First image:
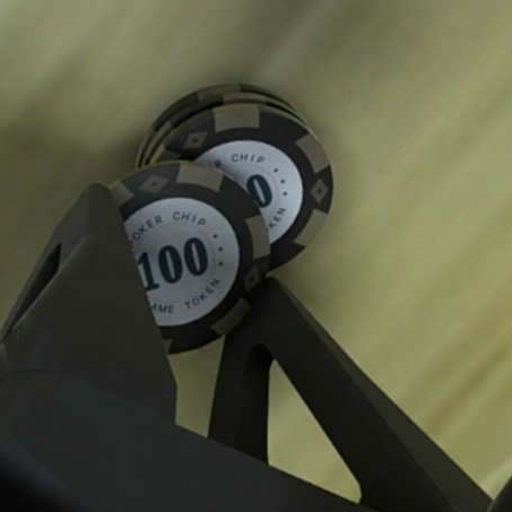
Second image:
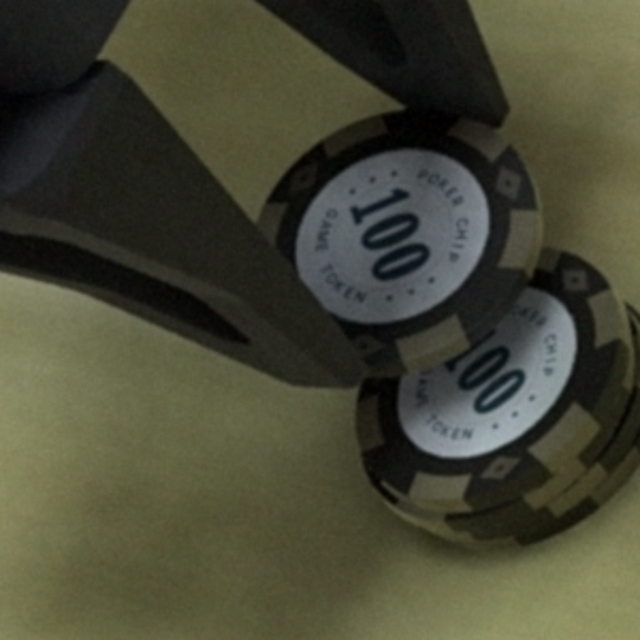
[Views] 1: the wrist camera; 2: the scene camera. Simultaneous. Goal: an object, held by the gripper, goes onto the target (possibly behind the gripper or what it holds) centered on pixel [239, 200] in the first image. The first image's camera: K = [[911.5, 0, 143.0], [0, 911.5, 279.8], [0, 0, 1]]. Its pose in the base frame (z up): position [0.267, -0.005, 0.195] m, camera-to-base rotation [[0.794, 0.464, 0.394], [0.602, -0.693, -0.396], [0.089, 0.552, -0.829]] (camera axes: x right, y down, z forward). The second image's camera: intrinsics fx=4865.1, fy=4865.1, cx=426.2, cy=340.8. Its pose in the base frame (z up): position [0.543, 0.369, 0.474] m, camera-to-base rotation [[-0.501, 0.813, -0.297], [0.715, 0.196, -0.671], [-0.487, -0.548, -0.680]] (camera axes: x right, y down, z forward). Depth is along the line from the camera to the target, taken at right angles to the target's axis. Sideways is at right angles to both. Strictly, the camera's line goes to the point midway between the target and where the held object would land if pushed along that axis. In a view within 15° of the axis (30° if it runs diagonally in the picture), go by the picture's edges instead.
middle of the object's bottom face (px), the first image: (169, 258)
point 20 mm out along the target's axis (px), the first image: (257, 250)
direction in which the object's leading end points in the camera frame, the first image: [-0.22, -0.36, 0.91]
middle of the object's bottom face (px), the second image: (399, 247)
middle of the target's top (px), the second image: (485, 371)
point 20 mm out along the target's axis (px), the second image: (411, 287)
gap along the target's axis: 11.6 mm
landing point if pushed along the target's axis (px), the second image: (441, 296)
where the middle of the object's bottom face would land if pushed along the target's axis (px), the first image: (163, 228)

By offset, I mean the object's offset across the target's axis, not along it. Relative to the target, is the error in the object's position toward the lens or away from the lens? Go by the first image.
Away from the lens

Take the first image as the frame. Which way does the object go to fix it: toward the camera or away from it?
Toward the camera, 1.5 mm.

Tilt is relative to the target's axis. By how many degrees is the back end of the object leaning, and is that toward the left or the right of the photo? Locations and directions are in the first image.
10°, toward the right.

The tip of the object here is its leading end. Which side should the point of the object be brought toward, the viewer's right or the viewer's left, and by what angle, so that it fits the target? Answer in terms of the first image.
The viewer's right, 10°

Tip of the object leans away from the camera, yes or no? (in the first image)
Yes

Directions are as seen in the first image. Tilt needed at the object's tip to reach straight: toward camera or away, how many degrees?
Toward, 9°
